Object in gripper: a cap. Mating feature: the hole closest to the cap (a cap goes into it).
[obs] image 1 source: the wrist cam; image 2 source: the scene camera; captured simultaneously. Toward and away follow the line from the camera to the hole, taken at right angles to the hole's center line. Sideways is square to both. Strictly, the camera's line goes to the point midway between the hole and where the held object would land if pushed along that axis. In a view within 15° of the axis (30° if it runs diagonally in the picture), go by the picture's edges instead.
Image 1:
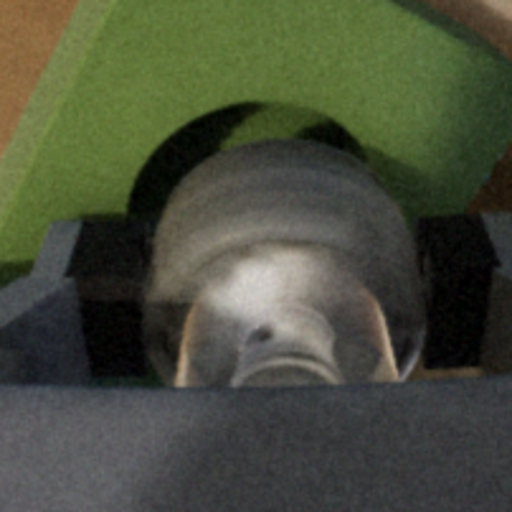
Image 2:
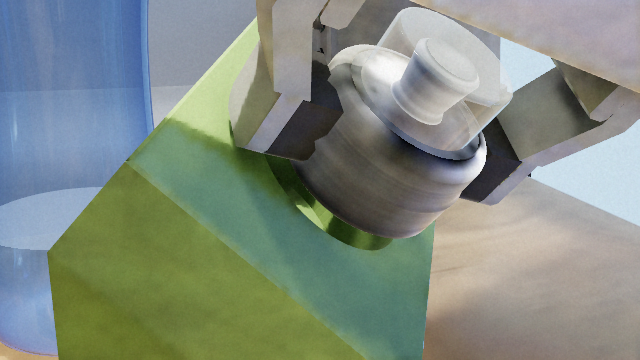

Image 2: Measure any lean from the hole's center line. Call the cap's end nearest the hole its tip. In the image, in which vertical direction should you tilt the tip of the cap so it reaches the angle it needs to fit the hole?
Up
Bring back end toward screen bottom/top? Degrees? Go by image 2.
Toward screen bottom, 8°
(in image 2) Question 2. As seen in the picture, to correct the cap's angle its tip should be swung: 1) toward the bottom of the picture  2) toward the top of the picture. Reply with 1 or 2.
2
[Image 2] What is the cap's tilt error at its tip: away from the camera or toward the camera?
The tip is off by 8° away from the camera.
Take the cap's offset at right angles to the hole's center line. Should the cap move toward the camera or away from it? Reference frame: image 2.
toward
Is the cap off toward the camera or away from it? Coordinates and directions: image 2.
away
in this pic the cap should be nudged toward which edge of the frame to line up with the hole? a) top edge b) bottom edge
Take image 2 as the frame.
a
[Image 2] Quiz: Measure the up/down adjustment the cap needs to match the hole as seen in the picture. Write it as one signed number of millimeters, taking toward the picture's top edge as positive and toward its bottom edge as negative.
+3.8 mm
